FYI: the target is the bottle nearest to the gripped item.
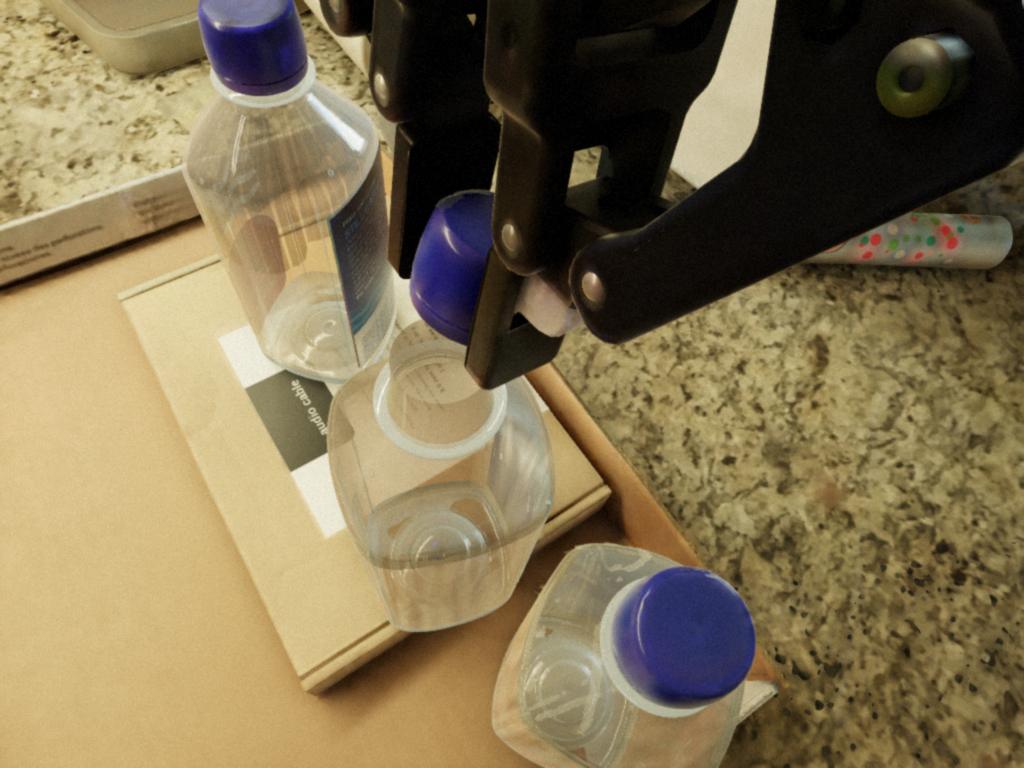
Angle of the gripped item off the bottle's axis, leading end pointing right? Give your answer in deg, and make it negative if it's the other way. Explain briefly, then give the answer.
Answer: Leading end at [472, 304]
10 mm back along its center line: [485, 270]
If it were straight, that would be at [474, 276]
The difference has a component of 11.4 px right
At about 4.65 px/mm, that's 11.4 / 4.65 = 2.5 mm
Its top leans asin(2.5 / 10) = 14° that way, so its leading end points left
Answer: -14
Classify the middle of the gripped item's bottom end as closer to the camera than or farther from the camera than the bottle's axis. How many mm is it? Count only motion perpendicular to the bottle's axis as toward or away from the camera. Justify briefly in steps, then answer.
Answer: Leading end at [472, 304], bottle at [441, 358]
Gap along the axis ≈ 5.1 mm
Pushed straight on, it lands at [471, 317]
Its miss has a component of 42.1 px farther from the camera
Scale that way ≈ 3.66 px/mm
Offset = 42.1 / 3.66 = 11.5 mm
Answer: Farther, 11.5 mm
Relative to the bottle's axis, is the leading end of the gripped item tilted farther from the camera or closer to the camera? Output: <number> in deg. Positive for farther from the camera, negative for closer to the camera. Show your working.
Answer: Leading end at [472, 304]
10 mm back along its center line: [485, 270]
If it were straight, that would be at [474, 276]
The difference has a component of 8.5 px farther from the camera
At about 3.67 px/mm, that's 8.5 / 3.67 = 2.3 mm
Its top leans asin(2.3 / 10) = 13° that way, so its leading end points closer to the camera
Answer: -13
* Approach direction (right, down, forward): [-0.09, 0.49, 0.87]
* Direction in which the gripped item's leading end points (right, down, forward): [-0.33, 0.65, 0.68]
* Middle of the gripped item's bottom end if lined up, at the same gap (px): [441, 346]
